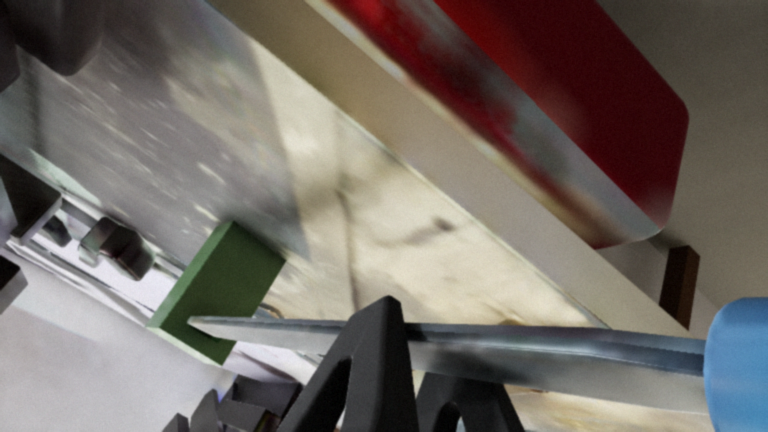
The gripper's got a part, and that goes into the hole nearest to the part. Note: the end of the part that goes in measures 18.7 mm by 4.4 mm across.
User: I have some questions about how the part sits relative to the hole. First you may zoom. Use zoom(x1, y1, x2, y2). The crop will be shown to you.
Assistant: zoom(170, 260, 290, 380)
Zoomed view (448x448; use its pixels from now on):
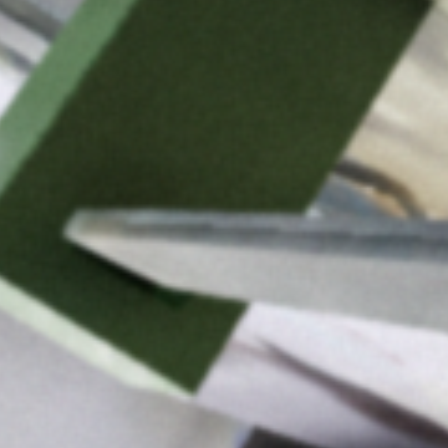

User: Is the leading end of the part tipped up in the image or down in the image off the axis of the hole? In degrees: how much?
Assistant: 1° up

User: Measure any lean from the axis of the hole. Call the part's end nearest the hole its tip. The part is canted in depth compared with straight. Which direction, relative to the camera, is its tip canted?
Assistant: Away from the camera

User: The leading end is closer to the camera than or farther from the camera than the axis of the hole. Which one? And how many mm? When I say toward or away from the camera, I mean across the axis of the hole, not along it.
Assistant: 4 mm closer

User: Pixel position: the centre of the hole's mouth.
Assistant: (136,261)

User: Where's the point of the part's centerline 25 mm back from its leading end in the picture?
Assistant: (170,254)

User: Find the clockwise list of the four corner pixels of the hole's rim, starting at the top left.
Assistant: (91,208), (202,279), (180,314), (67,244)

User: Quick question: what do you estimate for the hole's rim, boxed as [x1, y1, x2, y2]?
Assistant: [67, 208, 202, 314]

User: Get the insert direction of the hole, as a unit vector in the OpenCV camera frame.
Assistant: [-0.62, 0.15, 0.77]

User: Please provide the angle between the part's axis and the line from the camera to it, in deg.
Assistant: 13

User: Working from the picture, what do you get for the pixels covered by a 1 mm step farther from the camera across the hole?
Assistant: 6.7

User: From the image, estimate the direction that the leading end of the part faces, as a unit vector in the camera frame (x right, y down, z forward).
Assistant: [-0.53, 0.15, 0.83]

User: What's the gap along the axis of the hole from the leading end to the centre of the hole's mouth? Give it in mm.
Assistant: 7 mm

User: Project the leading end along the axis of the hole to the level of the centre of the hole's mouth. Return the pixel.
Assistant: (109,248)

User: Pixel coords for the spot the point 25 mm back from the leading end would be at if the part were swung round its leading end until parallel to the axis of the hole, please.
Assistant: (189,252)
